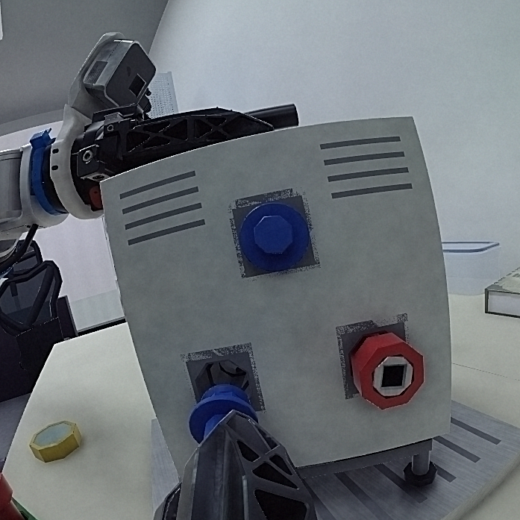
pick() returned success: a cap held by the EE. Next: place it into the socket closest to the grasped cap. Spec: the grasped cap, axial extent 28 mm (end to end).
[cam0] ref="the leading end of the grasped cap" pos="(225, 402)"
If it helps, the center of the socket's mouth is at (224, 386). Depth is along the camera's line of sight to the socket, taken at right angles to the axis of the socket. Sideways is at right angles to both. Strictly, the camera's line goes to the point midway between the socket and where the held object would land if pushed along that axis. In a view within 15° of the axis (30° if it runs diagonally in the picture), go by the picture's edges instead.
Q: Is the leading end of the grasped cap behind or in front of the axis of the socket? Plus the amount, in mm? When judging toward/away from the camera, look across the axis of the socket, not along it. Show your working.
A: Leading end at (225, 402), socket at (224, 386)
Gap along the axis ≈ 3.6 mm
Pushed straight in, it lands at (227, 398)
Its miss has a component of 10.2 px away from the viewer
Scale that way ≈ 2.36 px/mm
Offset = 10.2 / 2.36 = 4.3 mm
=> behind, 4.3 mm
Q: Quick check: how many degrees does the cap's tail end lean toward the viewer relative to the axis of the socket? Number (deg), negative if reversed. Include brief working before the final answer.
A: Leading end at (225, 402)
10 mm back along its center line: (224, 418)
If it were straight, that would be at (221, 415)
The difference has a component of 1.5 px away from the viewer
At about 2.49 px/mm, that's 1.5 / 2.49 = 0.6 mm
Its tail end leans asin(0.6 / 10) = 3° that way, so its leading end points toward the viewer
=> -3
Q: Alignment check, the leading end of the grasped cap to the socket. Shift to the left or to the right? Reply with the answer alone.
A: left
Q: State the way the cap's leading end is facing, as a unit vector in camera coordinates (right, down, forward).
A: [-0.05, -0.31, 0.95]
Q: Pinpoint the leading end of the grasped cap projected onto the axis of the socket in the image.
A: (222, 390)
